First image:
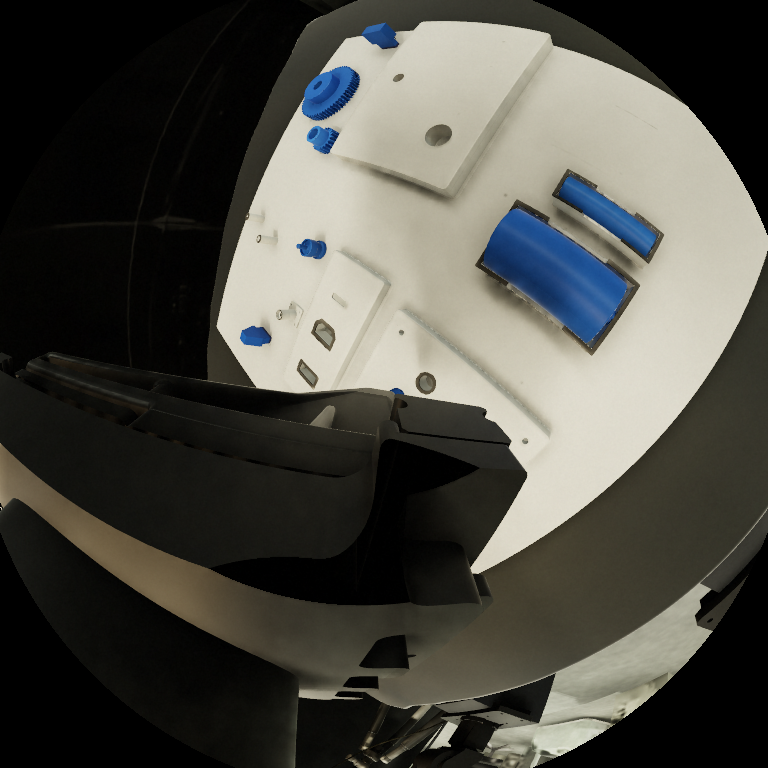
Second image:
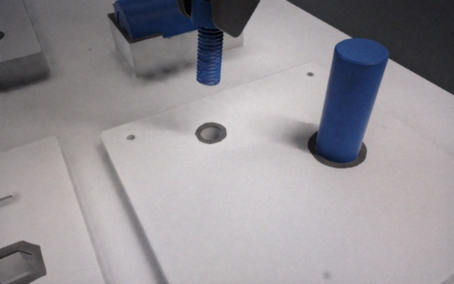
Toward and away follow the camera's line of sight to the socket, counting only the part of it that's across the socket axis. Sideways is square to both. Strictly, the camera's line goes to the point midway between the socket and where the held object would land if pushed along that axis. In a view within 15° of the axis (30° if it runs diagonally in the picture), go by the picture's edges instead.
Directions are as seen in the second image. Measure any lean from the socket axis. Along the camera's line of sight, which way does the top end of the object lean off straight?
Away from the camera
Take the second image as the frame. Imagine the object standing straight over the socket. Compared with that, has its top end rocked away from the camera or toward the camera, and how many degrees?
Away from the camera, 7 degrees.
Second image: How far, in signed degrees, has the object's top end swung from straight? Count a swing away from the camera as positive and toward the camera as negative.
+7°
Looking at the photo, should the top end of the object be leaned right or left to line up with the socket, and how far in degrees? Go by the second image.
Left, 7°
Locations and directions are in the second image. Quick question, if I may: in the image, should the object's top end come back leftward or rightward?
It should come back 7° leftward.
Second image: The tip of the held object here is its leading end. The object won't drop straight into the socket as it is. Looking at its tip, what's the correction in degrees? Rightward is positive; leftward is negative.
+7°
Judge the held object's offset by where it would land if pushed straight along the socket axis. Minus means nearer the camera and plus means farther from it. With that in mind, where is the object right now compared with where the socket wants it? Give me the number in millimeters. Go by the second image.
-3.0 mm
